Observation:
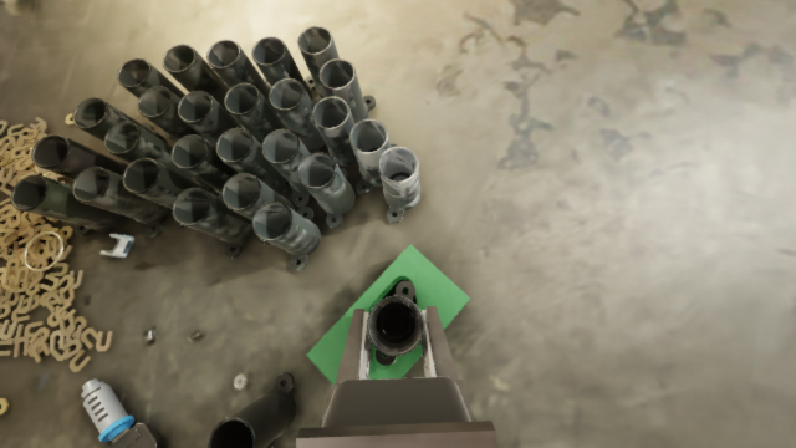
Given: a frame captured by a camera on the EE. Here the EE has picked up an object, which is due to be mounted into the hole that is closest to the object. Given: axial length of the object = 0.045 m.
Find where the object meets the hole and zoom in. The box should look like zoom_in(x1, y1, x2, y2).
zoom_in(320, 230, 480, 390)
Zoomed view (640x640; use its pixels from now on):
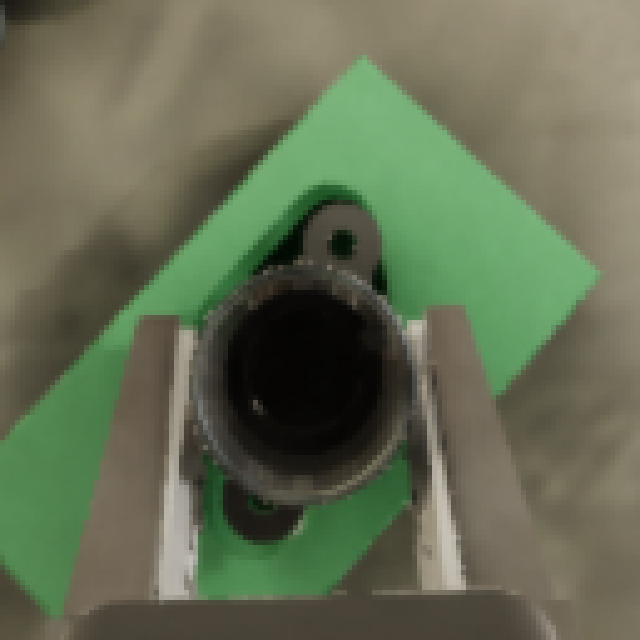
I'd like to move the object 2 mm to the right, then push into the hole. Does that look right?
Not yet. That move goes the wrong way. Swing the object's tail end 4° to the left, pivoting on its leading end. Move the object 2 mm to the left. Then guide it straight in.
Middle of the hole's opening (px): (293, 365)
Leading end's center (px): (304, 366)
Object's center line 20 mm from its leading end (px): (303, 372)
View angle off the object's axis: 2°
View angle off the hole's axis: 5°
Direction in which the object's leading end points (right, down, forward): [0.00, 0.27, 0.96]
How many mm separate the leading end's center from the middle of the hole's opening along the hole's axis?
Hard to tell when looking along the axis: roughly 0 to 16 mm. A look from the side would settle it.
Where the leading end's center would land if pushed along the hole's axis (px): (305, 366)
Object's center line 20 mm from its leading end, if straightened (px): (292, 376)
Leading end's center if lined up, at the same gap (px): (292, 366)
